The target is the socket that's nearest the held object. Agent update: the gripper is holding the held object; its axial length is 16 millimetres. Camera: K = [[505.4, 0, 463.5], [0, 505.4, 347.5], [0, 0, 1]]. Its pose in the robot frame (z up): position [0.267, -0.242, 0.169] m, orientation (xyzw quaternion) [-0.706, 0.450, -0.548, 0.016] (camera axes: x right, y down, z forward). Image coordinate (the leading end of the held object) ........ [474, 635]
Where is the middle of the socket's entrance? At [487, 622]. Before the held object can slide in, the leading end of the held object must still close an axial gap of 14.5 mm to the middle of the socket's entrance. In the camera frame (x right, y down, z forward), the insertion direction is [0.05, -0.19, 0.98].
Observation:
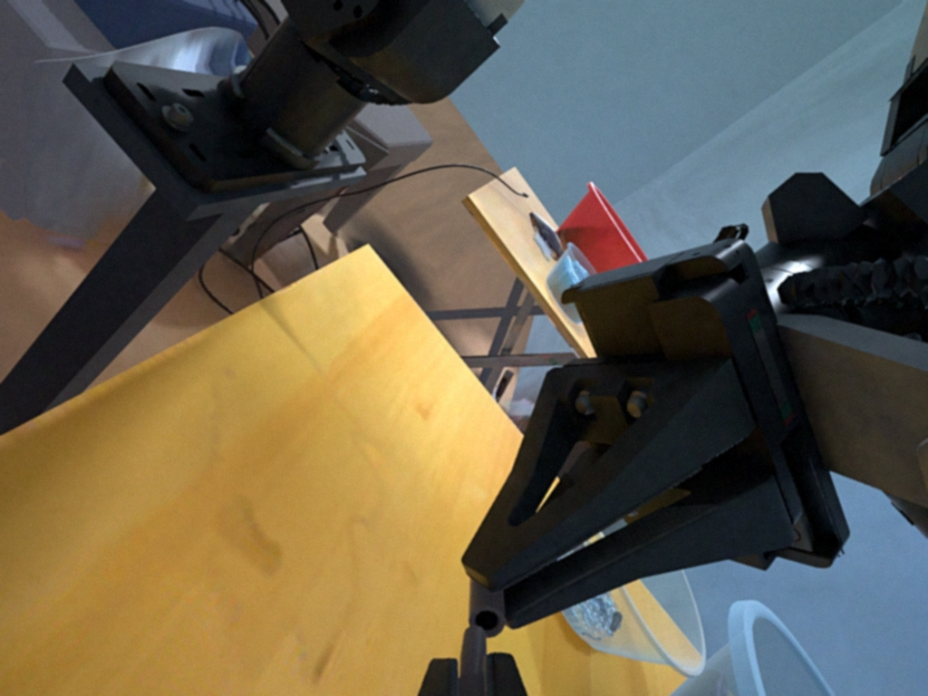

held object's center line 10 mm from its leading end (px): [472, 677]
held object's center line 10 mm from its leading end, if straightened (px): [473, 676]
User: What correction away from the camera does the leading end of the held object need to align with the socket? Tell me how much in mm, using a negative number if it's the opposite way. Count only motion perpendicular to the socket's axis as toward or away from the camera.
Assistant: 8.9
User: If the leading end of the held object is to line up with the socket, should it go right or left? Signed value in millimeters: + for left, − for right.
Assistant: -2.5
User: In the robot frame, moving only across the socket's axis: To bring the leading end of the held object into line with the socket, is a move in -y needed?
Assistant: yes
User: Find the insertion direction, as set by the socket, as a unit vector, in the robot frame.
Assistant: [0.89, -0.38, -0.25]
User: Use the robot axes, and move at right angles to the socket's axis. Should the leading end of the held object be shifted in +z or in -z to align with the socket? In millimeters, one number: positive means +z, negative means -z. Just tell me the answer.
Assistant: -3.4
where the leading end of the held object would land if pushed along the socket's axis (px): [476, 587]
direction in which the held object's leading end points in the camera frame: [0.06, -0.20, 0.98]
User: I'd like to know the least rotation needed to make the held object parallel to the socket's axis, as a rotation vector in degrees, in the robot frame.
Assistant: [0, 1, 0]
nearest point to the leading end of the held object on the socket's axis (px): [486, 674]
